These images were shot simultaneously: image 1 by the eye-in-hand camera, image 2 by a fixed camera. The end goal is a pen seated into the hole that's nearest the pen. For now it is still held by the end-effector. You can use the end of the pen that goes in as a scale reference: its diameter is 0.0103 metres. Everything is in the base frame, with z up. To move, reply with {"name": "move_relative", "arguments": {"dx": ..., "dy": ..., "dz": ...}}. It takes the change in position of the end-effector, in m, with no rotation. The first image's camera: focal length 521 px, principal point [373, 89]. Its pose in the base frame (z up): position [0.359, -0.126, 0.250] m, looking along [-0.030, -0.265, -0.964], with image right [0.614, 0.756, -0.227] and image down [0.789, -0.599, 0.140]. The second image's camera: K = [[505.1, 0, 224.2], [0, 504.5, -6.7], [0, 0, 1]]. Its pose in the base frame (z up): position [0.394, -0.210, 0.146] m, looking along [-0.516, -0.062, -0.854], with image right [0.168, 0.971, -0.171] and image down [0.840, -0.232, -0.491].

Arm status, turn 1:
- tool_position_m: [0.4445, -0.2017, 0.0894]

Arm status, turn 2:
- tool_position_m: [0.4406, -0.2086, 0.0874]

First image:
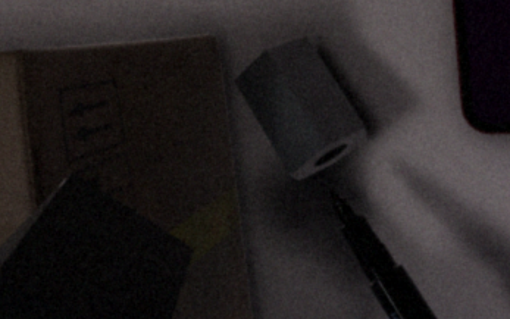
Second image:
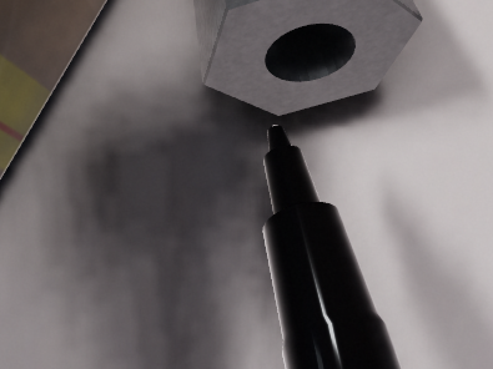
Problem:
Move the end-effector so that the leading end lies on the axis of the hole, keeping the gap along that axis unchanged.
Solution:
{"name": "move_relative", "arguments": {"dx": -0.0003, "dy": 0.0082, "dz": 0.0014}}

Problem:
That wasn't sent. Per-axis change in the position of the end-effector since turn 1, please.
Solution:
[-0.0039, -0.0069, -0.0020]
